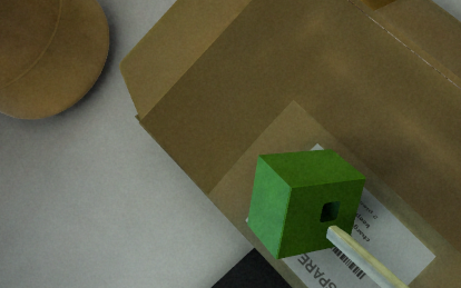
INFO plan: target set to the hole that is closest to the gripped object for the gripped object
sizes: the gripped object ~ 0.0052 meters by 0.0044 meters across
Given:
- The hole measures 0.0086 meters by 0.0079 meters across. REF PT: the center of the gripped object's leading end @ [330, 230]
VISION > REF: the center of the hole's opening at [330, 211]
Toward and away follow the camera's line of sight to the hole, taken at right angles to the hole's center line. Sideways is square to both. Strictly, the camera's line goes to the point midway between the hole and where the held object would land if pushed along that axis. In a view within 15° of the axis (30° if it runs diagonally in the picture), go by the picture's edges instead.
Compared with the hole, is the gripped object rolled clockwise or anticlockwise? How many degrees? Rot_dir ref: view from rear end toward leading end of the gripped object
Hard to tell from this view: probably between 3 degrees clockwise and 25 degrees anticlockwise. A closer look or another angle would help.
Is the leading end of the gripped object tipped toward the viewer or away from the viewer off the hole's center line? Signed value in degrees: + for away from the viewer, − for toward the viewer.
-6
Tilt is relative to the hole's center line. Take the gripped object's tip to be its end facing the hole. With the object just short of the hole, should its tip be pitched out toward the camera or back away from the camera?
Back away from the camera
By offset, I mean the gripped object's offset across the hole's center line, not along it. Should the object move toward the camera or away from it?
away
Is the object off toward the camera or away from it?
toward
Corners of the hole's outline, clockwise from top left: [323, 203], [341, 200], [336, 219], [319, 223]
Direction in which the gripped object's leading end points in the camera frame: [-0.64, -0.50, 0.58]
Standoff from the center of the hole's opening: 8.1 mm
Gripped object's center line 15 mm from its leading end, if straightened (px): [354, 254]
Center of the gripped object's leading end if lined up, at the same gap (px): [342, 223]
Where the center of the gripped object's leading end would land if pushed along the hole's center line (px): [318, 218]
